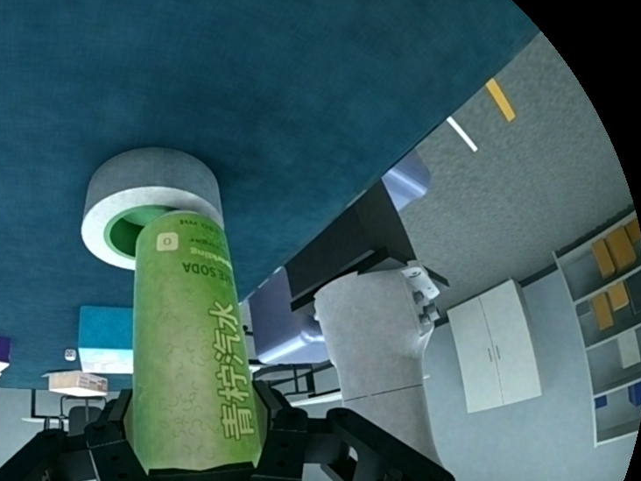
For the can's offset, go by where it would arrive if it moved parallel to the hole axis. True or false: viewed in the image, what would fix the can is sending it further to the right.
False
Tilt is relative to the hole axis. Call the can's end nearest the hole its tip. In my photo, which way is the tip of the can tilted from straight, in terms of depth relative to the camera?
Away from the camera
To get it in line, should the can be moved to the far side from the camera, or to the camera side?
To the far side from the camera, 7.2 mm.
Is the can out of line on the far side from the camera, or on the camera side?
On the camera side, 7.2 mm.
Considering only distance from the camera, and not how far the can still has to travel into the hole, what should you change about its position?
Move it farther from the camera
